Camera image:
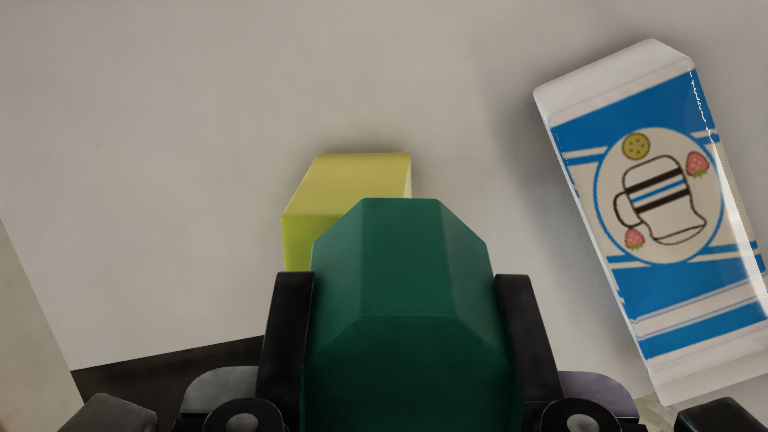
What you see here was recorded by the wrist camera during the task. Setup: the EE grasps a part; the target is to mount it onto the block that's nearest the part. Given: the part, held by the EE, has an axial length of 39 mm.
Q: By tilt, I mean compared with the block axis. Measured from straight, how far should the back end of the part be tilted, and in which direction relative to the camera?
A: 10°, toward the camera
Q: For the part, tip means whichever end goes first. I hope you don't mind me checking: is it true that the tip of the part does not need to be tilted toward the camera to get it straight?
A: Yes
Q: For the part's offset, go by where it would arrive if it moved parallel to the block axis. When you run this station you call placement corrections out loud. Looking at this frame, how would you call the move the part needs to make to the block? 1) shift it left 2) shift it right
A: 1
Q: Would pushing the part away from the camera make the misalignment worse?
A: No
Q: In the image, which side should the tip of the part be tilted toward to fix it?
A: Right
